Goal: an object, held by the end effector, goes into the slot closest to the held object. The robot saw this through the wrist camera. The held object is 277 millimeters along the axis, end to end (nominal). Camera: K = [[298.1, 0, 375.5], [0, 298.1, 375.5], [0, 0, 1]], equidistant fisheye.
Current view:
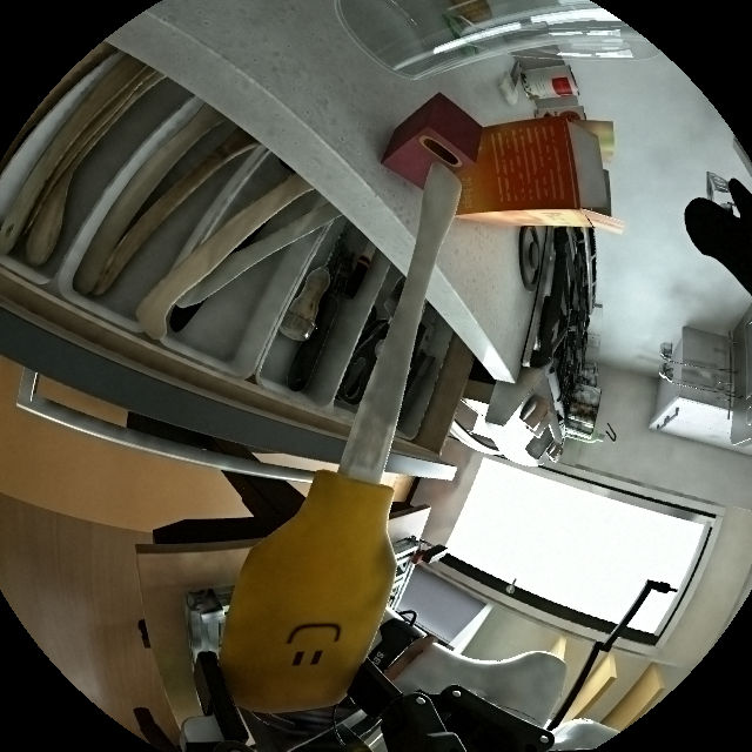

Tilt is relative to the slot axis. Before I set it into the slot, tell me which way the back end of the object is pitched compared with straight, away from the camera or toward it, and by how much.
Toward the camera by 14°

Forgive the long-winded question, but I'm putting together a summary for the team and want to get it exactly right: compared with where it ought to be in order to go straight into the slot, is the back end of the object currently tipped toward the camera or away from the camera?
Toward

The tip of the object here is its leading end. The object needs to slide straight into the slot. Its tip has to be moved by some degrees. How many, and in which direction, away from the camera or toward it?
14 degrees, toward the camera.

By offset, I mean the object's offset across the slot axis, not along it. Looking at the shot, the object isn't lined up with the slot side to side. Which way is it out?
Right

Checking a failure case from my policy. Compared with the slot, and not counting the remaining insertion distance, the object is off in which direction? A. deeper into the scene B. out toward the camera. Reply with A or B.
A

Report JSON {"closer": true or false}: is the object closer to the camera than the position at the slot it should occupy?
{"closer": false}
